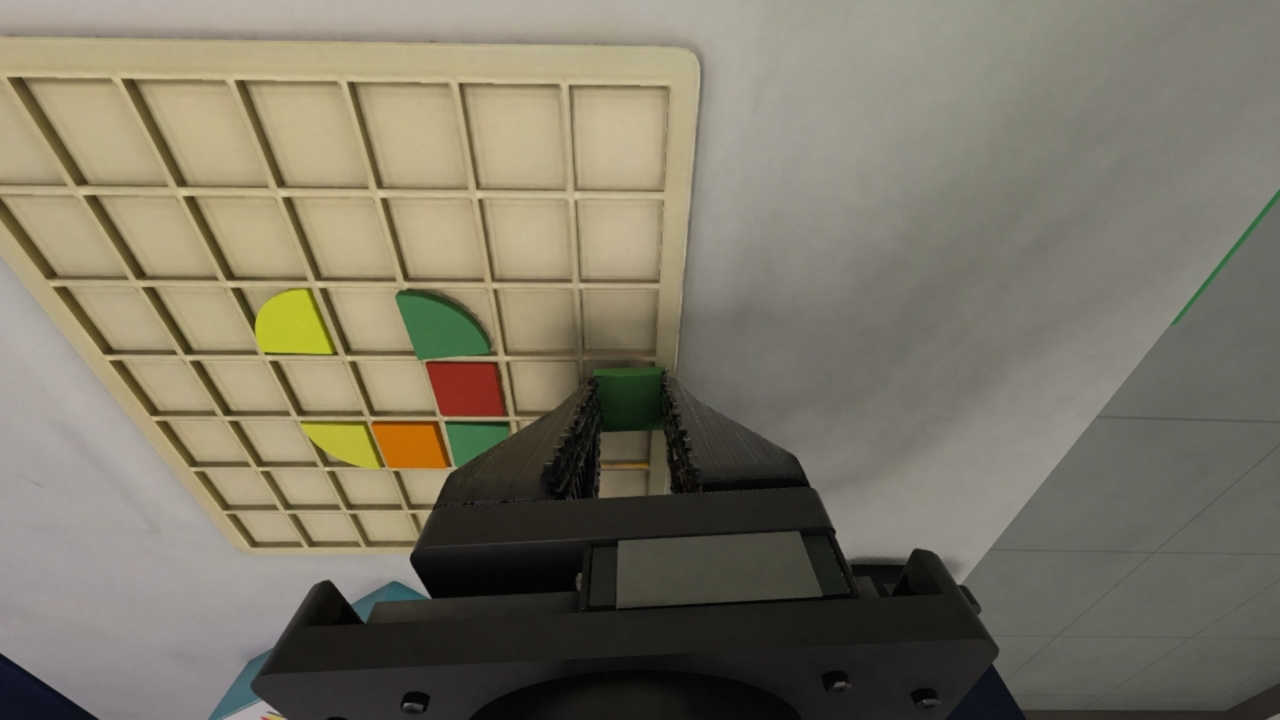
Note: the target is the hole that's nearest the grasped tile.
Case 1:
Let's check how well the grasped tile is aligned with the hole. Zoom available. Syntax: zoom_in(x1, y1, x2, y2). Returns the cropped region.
zoom_in(550, 290, 750, 490)
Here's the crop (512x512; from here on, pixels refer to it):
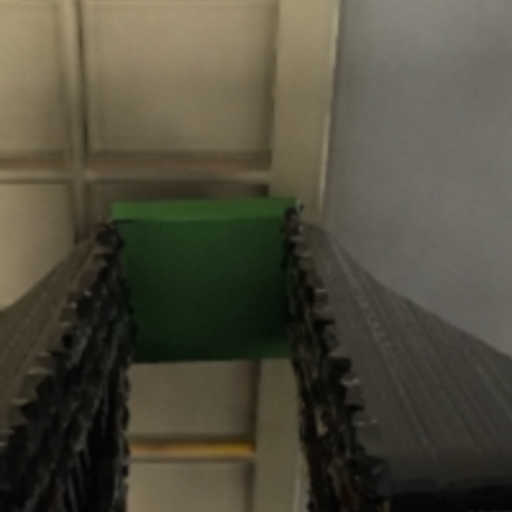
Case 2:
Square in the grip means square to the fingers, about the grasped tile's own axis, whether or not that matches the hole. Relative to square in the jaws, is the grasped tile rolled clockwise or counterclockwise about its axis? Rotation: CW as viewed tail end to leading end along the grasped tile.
Clockwise
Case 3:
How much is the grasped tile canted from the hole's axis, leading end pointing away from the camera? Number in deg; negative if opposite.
1
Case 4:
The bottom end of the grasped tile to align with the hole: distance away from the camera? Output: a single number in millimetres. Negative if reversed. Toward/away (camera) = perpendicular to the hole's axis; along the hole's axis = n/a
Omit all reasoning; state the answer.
5.6
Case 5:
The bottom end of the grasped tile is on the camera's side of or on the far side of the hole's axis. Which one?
Camera's side
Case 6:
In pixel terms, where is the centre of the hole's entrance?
(178, 257)
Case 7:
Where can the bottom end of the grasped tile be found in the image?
(208, 273)
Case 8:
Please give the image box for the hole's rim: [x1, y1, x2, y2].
[85, 182, 270, 326]
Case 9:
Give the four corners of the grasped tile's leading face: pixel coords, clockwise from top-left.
(111, 201), (298, 195), (296, 338), (125, 344)
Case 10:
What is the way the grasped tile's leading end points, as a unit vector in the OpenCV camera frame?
[-0.02, -0.53, 0.85]
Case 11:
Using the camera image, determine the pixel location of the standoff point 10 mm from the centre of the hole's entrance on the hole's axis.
(176, 298)
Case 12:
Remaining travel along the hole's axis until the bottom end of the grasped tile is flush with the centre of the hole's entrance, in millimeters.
10.9 mm
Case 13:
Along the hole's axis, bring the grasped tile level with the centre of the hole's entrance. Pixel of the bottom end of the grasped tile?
(208, 229)
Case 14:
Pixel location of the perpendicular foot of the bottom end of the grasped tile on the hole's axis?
(176, 302)
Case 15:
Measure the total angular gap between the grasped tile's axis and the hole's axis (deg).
1 degree
